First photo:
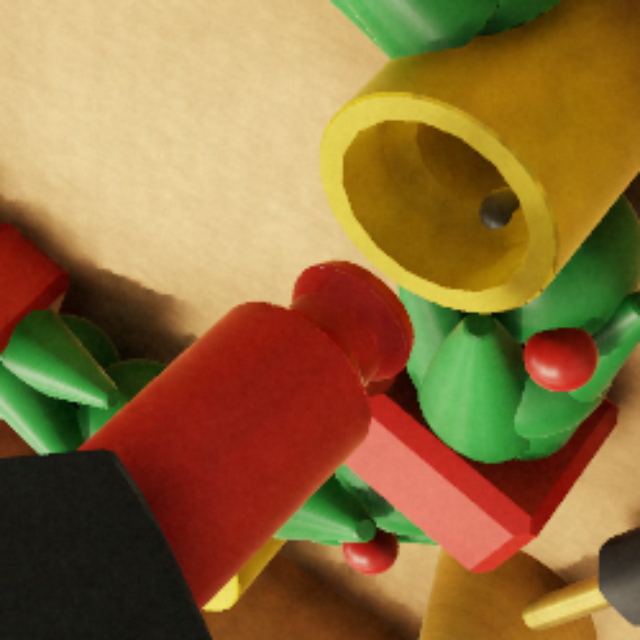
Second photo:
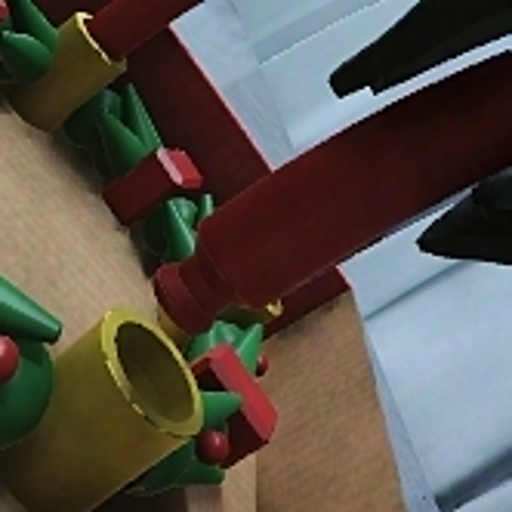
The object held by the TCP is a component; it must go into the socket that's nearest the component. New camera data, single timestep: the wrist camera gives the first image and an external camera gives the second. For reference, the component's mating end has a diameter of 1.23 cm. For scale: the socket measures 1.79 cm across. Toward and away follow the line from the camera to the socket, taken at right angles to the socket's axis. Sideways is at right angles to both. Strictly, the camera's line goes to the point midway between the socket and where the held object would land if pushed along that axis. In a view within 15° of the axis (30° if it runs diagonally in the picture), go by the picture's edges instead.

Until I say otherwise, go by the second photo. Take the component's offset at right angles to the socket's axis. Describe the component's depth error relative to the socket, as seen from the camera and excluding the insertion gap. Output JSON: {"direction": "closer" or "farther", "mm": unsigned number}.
{"direction": "closer", "mm": 1.4}
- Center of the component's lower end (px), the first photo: x=363, y=309
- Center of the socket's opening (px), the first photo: x=431, y=207
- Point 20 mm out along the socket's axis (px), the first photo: x=308, y=345
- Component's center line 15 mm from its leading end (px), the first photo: x=259, y=411
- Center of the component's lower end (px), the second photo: x=174, y=306
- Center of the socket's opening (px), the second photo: x=156, y=371
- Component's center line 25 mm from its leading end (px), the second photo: x=321, y=206
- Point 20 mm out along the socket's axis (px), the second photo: x=262, y=298
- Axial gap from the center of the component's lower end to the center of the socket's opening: 8.9 mm
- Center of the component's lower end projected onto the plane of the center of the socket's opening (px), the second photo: x=129, y=340
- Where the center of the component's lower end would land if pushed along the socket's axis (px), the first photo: x=414, y=251
